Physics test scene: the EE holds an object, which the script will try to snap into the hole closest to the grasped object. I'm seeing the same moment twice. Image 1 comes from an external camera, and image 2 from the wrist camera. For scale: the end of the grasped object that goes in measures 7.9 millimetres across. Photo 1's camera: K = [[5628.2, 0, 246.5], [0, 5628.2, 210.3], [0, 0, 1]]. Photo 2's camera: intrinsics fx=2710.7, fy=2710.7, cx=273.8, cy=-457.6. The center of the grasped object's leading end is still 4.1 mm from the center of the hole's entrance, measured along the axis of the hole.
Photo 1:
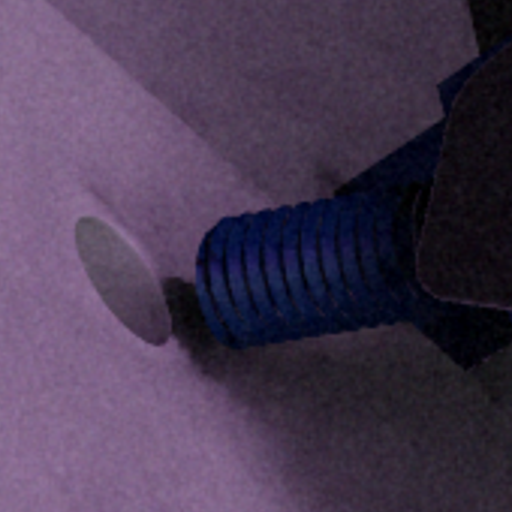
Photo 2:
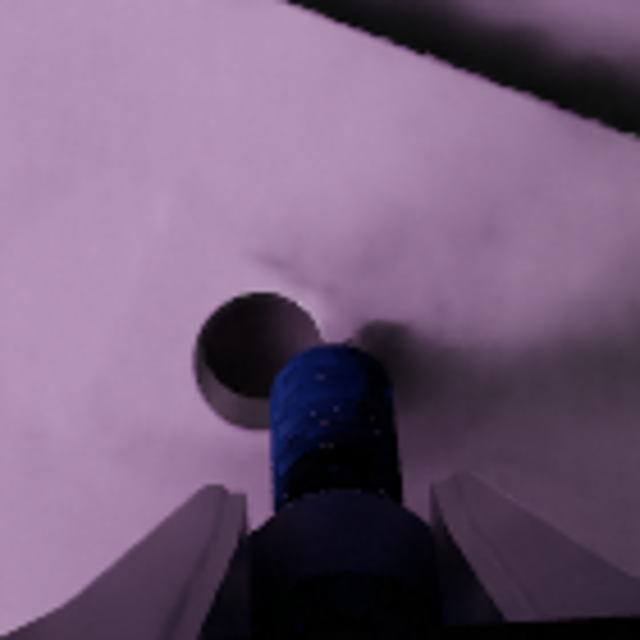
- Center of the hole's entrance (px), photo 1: (124, 279)
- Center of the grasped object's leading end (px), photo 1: (229, 284)
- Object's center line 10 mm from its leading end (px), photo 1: (375, 258)
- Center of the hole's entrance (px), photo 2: (261, 360)
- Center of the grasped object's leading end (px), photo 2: (331, 394)
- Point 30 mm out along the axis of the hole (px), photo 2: (259, 430)
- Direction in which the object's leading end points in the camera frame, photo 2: [-0.01, -0.24, 0.97]
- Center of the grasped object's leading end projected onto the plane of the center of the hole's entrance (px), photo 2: (329, 385)
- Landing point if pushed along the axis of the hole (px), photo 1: (175, 320)
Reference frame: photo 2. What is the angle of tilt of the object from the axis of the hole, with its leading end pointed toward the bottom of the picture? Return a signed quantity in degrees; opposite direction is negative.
-23
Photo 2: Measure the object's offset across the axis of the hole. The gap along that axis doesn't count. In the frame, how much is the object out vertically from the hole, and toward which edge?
1.6 mm, toward the bottom edge
